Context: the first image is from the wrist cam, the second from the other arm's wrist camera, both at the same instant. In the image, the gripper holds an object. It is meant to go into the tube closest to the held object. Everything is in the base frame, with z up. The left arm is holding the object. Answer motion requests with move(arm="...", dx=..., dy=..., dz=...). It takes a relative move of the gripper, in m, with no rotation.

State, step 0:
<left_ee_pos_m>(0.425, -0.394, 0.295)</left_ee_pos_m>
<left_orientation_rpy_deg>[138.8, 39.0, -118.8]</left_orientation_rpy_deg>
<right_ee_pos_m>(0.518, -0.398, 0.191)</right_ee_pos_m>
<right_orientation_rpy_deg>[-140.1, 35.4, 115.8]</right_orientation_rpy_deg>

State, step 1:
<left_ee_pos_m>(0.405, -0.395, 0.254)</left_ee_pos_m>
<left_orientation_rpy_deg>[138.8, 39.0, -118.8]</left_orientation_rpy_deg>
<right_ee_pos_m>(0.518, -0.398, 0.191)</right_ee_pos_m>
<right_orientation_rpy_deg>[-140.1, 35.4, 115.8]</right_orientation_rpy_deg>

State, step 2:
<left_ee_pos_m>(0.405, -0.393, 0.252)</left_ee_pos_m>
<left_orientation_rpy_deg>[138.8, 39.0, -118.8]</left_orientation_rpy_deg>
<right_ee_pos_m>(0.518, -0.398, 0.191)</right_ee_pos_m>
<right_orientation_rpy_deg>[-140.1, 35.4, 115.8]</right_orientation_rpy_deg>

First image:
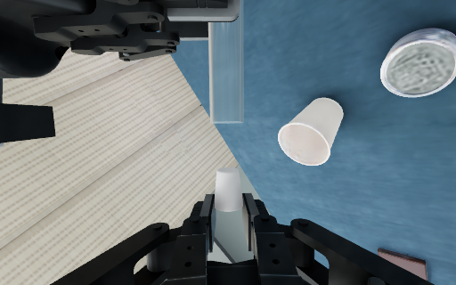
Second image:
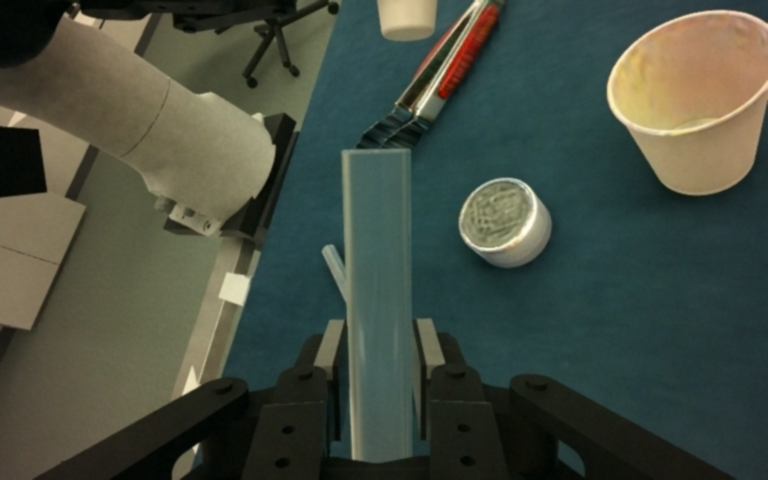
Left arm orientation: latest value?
[138.8, 39.0, -118.8]
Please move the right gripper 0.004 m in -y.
move(arm="right", dx=0.000, dy=-0.004, dz=0.000)
